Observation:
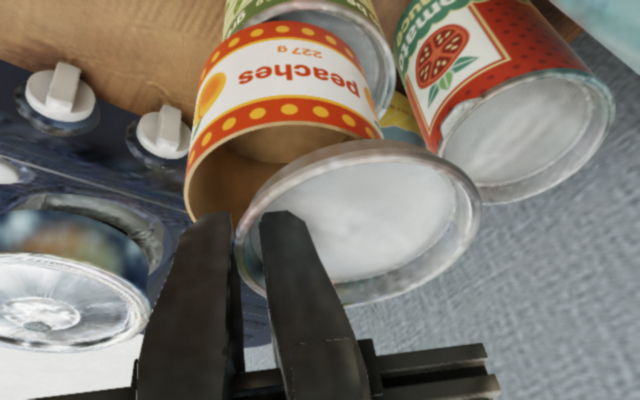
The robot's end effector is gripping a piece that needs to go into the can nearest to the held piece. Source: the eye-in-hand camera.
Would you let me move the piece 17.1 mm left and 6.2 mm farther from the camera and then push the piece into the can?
No. Tilt the piece's tail end 4° left, pivoting on its leading end. Then make that move, and guide it straight in.
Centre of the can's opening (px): (292, 201)
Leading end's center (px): (352, 220)
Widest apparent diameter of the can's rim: 203 px
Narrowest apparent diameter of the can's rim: 134 px
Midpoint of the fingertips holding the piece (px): (248, 239)
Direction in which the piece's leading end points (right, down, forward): [-0.16, -0.74, 0.66]
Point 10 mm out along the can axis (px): (293, 226)
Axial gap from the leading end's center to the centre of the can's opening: 15.3 mm
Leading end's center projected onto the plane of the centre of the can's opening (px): (345, 181)
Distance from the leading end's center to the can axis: 18.2 mm
